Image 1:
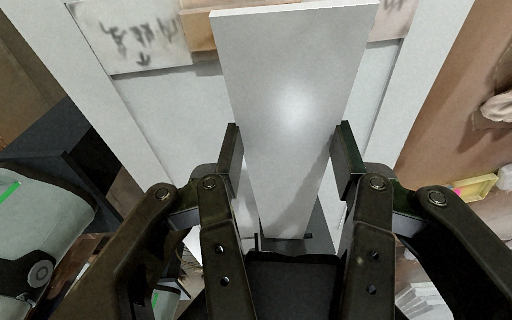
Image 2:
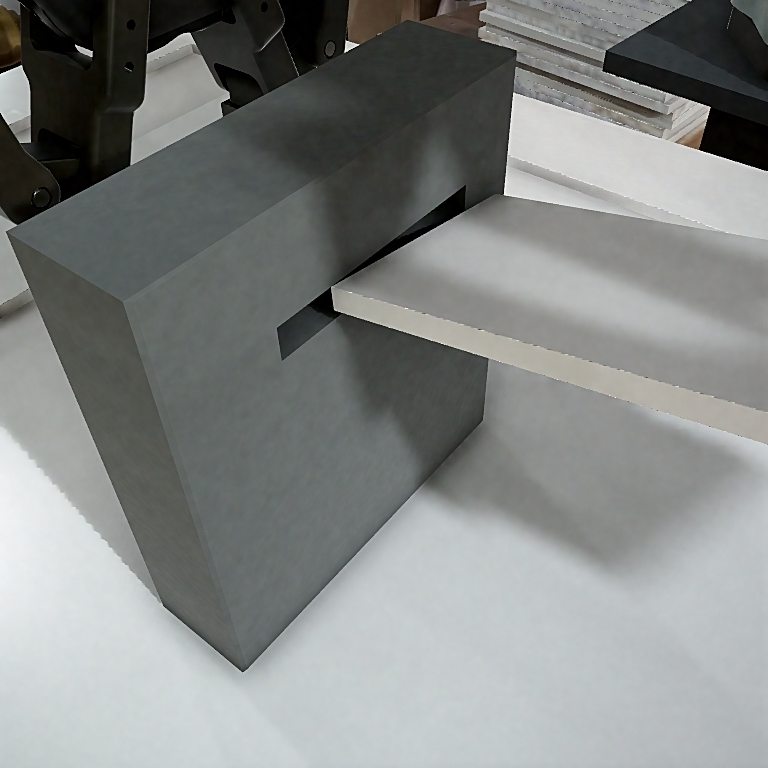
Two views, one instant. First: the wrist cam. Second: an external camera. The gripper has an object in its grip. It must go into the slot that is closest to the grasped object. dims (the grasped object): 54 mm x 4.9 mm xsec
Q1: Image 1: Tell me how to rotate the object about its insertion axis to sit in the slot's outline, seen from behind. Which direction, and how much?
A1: Counterclockwise, 8 degrees

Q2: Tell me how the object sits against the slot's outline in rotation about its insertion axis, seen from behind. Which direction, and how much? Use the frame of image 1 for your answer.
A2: Clockwise, 8 degrees

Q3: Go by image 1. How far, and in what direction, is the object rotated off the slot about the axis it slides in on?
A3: 8 degrees clockwise

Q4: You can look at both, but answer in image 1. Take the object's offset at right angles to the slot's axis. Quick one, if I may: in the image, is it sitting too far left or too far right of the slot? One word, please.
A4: left

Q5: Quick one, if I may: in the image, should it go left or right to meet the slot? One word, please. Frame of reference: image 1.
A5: right

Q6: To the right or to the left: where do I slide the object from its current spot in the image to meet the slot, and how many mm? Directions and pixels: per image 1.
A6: To the right, 12.1 mm

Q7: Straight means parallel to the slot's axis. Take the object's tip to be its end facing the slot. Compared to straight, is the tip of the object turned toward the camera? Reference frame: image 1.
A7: No

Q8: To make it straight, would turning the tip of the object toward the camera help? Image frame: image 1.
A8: Yes
